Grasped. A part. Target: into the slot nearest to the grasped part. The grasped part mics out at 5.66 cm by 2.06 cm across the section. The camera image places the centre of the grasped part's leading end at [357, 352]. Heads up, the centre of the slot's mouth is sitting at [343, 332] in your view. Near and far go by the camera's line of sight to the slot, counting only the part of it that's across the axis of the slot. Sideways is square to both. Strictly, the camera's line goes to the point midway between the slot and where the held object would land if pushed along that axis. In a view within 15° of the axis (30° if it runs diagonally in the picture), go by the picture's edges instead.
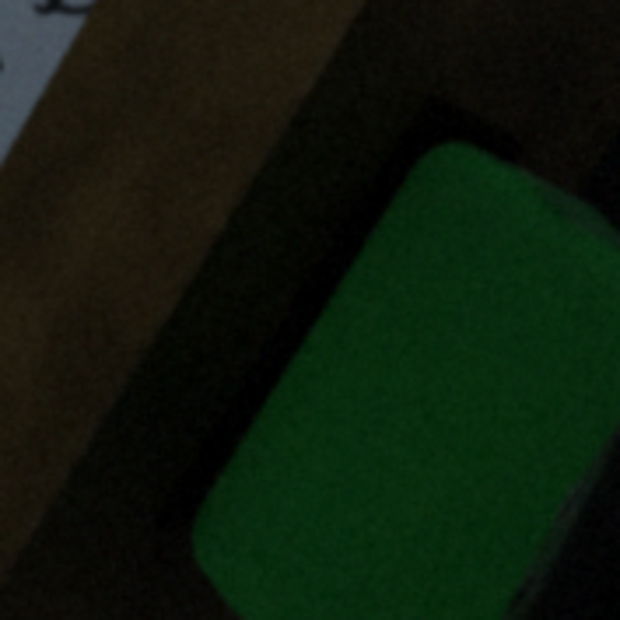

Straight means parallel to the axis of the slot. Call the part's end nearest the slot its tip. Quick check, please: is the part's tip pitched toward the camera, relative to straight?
No

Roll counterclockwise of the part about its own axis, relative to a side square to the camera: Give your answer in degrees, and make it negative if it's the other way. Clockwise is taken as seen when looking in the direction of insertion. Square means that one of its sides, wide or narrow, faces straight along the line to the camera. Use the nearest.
17

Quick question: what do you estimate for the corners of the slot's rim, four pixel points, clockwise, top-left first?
[429, 93], [530, 142], [271, 531], [151, 525]

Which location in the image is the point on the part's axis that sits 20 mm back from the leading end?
[470, 456]

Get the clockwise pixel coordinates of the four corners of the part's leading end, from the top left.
[426, 136], [528, 184], [299, 538], [182, 525]

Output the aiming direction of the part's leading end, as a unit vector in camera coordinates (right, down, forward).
[-0.63, -0.55, 0.55]

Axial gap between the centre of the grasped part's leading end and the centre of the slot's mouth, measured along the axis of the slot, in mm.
3.2 mm

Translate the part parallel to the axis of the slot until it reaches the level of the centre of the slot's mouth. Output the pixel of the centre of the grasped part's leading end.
[340, 336]

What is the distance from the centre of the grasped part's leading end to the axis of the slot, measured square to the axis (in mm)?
0.6
